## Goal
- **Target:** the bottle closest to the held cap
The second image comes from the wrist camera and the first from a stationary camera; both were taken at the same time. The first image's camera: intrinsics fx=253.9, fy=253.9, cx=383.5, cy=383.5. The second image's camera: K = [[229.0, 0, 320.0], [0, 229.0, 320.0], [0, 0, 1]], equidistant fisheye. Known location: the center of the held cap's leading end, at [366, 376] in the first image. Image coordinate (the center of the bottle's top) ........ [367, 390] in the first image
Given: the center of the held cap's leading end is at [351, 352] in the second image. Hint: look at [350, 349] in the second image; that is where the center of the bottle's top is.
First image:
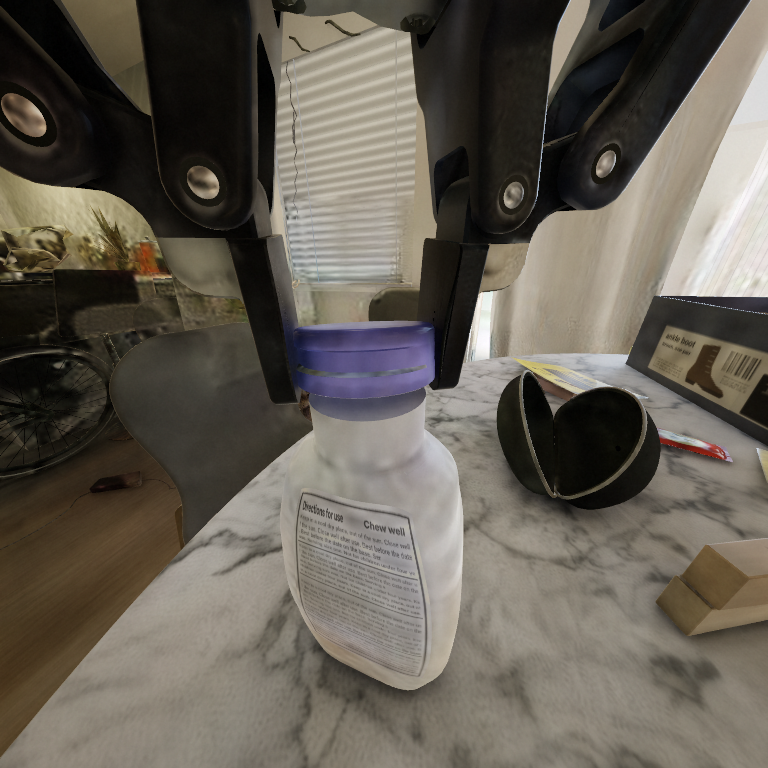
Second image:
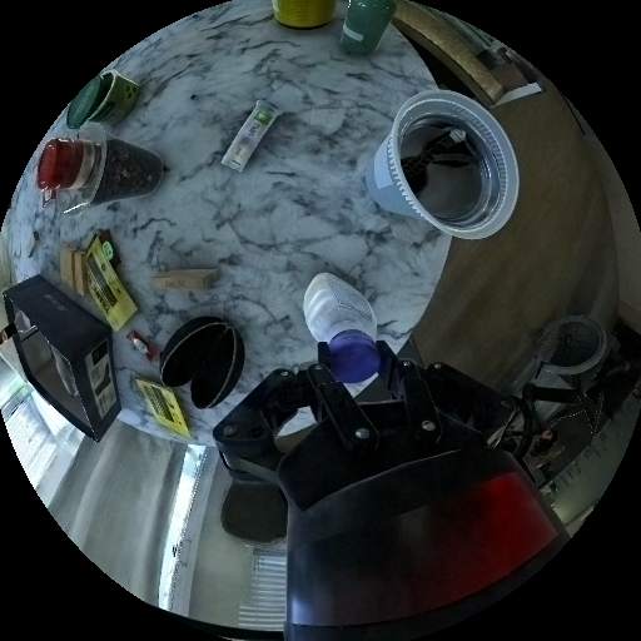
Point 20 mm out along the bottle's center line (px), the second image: [355, 365]
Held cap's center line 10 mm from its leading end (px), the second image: [353, 361]
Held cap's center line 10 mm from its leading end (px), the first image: [364, 343]
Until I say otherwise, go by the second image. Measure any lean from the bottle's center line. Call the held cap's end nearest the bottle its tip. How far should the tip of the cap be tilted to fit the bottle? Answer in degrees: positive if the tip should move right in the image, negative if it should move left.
-3°
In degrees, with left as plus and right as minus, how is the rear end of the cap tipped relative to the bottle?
+3°
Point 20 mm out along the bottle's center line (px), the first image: [364, 323]
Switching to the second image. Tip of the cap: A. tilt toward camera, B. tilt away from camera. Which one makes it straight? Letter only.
B
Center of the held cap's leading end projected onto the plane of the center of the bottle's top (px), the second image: [350, 349]
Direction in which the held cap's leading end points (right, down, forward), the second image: [-0.04, -0.56, 0.83]
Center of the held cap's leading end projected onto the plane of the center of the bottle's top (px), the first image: [367, 390]
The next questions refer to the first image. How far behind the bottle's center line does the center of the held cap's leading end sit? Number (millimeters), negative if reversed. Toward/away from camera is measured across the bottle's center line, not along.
0.0
